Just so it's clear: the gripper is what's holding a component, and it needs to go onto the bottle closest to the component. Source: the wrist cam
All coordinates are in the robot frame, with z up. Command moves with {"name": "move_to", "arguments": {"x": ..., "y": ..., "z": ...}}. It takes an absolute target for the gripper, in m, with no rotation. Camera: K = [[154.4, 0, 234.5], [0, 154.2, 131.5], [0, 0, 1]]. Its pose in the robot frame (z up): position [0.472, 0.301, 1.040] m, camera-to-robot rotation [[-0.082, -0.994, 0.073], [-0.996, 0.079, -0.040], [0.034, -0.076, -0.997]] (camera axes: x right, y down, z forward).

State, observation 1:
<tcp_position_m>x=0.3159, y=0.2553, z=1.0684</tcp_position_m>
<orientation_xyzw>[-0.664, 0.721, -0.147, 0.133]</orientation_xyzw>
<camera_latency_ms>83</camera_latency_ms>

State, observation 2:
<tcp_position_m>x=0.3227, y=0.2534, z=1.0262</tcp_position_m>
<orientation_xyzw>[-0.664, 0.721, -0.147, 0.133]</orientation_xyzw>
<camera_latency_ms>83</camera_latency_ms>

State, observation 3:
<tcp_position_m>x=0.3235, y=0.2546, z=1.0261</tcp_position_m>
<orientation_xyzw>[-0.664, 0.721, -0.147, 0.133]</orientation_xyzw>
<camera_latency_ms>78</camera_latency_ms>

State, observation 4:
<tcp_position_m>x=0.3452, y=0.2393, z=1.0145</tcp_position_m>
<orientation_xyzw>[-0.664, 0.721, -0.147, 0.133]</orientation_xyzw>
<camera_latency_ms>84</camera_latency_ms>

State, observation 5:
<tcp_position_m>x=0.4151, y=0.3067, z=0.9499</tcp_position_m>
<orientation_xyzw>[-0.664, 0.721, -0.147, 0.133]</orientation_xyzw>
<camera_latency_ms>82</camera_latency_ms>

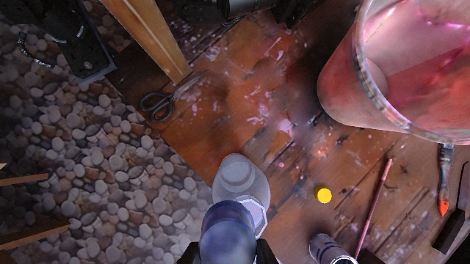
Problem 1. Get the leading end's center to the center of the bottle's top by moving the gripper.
{"name": "move_to", "arguments": {"x": 0.4158, "y": 0.2939, "z": 0.9453}}
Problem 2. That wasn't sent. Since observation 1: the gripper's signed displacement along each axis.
x=0.0992, y=0.0514, z=-0.1185
